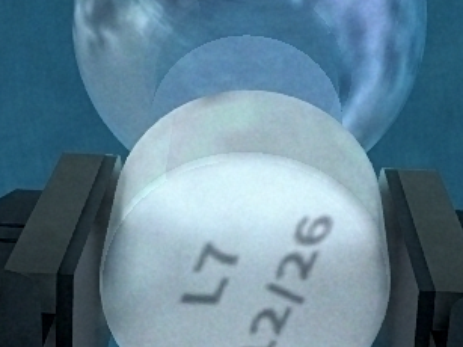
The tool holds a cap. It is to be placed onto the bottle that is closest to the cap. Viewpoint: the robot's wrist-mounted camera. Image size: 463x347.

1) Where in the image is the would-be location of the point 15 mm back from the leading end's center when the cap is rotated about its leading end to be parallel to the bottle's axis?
(247, 279)
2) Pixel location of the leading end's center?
(248, 212)
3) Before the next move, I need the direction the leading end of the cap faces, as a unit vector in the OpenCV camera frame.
[-0.02, -0.32, 0.95]
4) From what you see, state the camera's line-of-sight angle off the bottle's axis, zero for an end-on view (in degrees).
25°
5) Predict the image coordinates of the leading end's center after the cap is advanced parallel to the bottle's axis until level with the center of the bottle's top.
(248, 138)
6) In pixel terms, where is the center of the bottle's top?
(246, 125)
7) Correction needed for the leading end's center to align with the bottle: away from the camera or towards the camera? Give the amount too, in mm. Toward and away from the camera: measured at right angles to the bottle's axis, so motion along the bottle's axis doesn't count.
Towards, 1.9 mm
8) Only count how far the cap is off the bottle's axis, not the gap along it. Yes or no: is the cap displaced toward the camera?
No
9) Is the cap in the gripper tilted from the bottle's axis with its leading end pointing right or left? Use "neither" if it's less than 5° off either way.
neither
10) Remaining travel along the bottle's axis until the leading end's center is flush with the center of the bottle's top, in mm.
20.5 mm
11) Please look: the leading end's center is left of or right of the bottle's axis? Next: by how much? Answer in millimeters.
Right, 0.3 mm
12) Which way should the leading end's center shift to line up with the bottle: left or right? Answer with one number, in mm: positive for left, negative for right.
0.3
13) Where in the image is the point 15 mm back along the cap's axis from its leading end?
(246, 277)
